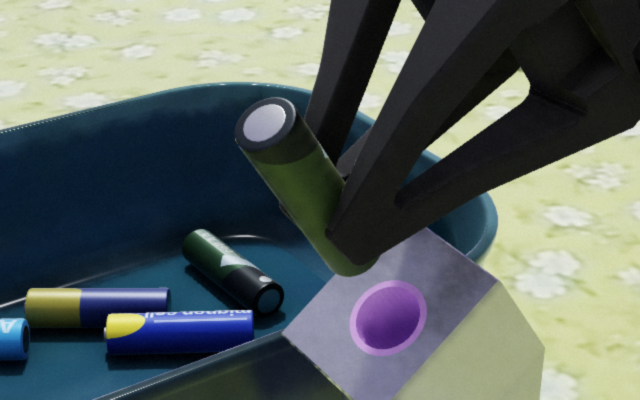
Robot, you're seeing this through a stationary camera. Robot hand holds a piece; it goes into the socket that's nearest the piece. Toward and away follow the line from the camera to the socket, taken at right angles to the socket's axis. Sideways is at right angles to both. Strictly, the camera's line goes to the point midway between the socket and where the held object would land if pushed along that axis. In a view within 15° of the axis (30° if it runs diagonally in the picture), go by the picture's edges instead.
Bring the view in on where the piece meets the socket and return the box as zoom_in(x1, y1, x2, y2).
zoom_in(260, 120, 540, 400)
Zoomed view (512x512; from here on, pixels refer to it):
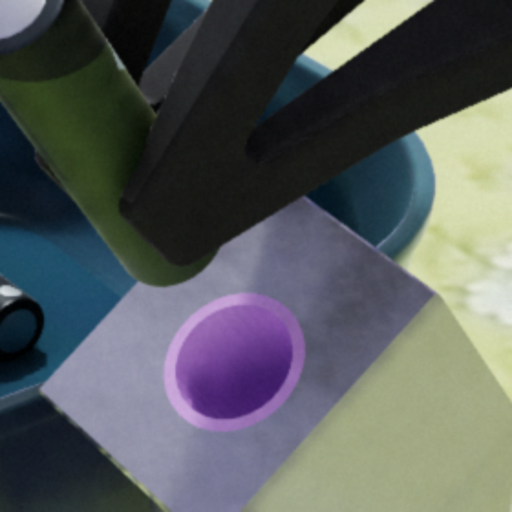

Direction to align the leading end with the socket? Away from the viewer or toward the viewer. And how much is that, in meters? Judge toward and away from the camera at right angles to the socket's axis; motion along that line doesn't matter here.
Toward, 0.008 m

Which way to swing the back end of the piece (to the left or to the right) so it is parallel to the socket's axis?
Left

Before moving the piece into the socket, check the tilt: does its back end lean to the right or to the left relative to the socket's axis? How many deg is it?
Right, 3 degrees

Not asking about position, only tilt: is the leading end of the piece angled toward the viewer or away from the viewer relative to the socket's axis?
Toward

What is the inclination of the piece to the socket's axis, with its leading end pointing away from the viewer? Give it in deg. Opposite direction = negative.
-3

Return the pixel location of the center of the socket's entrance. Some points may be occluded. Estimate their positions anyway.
(233, 361)

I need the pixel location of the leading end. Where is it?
(178, 247)

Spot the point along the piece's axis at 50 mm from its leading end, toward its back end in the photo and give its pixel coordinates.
(9, 7)

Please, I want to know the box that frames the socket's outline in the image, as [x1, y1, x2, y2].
[175, 304, 292, 419]

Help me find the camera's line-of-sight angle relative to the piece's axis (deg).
40 degrees

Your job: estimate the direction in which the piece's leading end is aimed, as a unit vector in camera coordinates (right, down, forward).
[0.39, 0.56, 0.73]

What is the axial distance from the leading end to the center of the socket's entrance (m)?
0.016 m

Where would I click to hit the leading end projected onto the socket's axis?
(185, 306)

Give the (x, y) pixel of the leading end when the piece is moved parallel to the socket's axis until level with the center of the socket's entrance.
(225, 304)
